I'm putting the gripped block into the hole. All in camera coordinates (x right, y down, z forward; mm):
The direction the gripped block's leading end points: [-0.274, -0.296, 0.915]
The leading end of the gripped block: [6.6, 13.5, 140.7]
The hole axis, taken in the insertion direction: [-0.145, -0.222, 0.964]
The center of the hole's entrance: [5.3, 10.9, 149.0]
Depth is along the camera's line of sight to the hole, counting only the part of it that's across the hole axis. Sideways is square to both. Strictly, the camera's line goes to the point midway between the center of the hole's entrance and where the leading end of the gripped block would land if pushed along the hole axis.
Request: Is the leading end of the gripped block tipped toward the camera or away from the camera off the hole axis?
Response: toward
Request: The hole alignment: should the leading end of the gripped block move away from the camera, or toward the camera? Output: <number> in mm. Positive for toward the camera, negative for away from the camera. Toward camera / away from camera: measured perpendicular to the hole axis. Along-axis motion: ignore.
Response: 0.6
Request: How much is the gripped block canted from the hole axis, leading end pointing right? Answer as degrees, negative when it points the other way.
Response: -4
